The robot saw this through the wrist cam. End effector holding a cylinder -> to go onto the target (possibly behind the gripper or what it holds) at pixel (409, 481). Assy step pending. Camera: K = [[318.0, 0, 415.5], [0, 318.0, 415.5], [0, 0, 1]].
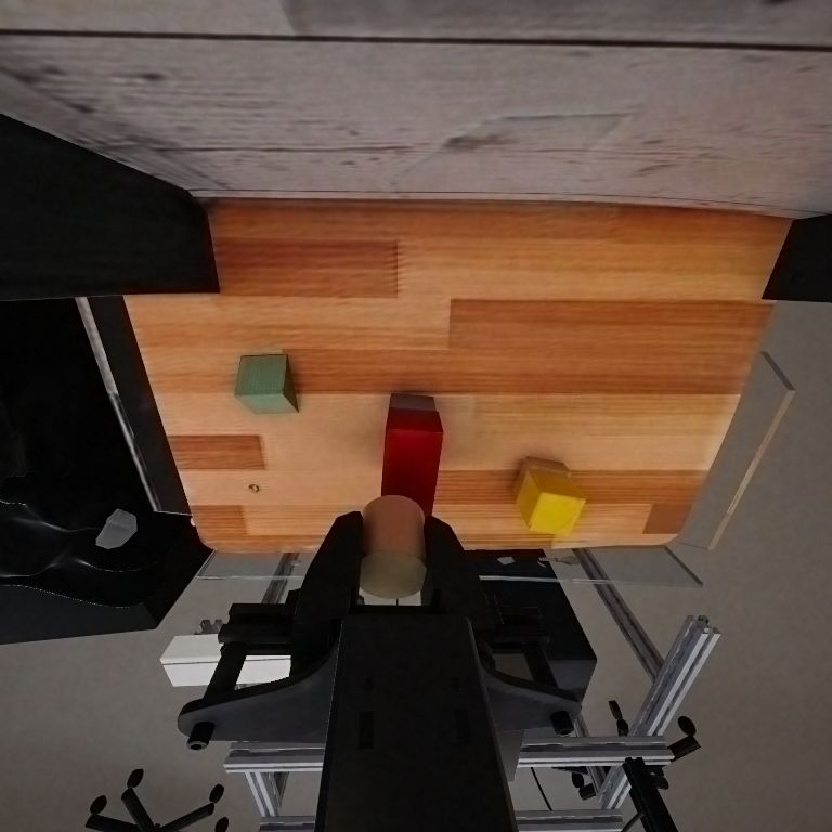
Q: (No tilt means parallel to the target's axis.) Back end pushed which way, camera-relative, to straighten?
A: Toward the camera.
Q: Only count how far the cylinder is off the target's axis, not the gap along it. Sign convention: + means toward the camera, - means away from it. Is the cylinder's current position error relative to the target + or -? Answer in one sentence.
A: The error is -.
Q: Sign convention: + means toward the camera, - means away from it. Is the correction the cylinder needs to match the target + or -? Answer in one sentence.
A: The correction is +.
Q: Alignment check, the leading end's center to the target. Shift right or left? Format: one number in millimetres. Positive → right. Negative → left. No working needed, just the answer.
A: 8
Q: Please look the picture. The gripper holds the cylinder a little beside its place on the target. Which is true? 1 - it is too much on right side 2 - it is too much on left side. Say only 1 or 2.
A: 2
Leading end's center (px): (392, 517)
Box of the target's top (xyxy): [378, 428, 444, 526]
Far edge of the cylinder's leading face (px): (392, 539)
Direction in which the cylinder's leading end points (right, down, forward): [0.00, -0.47, 0.88]
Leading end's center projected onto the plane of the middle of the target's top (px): (395, 486)
